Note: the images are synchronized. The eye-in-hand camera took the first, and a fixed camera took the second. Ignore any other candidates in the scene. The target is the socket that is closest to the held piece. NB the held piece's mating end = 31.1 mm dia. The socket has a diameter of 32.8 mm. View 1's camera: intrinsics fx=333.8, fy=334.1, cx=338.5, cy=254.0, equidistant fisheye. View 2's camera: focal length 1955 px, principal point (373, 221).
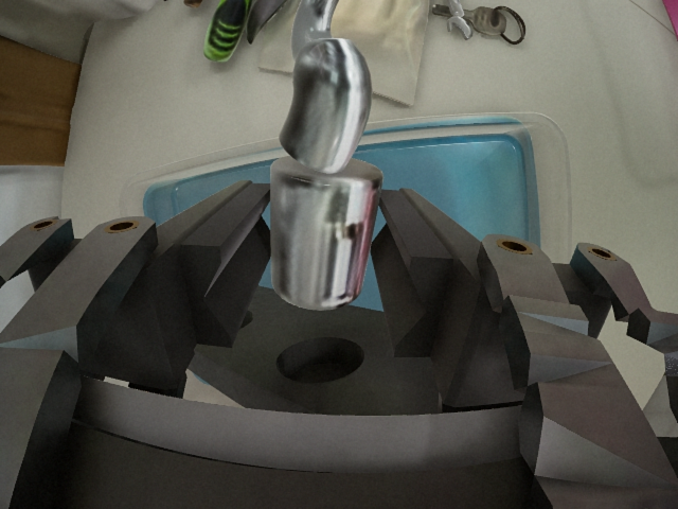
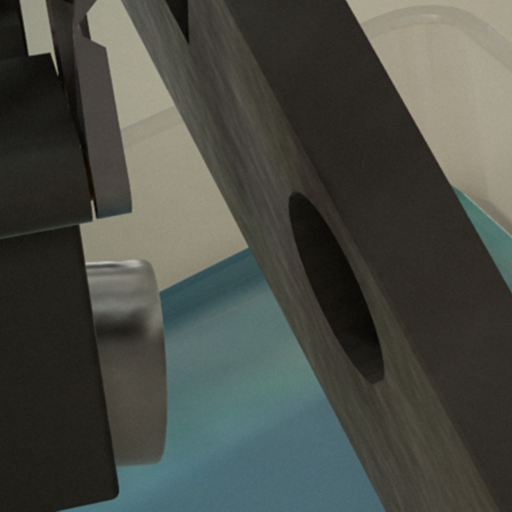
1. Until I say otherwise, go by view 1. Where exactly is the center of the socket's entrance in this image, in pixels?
(319, 357)
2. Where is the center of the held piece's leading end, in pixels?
(317, 281)
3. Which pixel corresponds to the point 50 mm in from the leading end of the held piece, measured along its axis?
(331, 132)
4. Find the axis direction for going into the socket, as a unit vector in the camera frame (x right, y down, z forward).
[0.09, 0.97, 0.23]
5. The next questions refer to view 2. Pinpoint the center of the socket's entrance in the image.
(335, 288)
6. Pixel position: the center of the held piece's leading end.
(155, 361)
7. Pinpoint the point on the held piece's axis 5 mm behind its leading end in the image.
(122, 363)
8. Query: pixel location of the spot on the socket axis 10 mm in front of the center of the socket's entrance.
(276, 314)
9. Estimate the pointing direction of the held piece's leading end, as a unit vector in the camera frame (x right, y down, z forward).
[0.97, -0.05, 0.22]
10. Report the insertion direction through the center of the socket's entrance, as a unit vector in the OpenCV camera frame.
[0.89, -0.39, 0.24]
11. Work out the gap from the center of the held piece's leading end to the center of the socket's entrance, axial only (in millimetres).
29.6 mm
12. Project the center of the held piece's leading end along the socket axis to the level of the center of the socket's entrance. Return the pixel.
(330, 283)
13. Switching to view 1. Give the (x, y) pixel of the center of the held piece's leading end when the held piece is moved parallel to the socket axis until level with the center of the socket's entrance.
(326, 356)
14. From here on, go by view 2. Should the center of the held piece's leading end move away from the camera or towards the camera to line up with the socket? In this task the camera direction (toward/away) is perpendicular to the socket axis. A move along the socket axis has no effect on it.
Towards
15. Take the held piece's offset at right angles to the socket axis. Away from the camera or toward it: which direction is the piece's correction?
Toward the camera.
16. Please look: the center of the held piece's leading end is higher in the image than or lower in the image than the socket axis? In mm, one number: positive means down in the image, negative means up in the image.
-1.0
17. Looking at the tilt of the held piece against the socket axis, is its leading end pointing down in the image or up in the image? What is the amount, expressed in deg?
Down, 20°
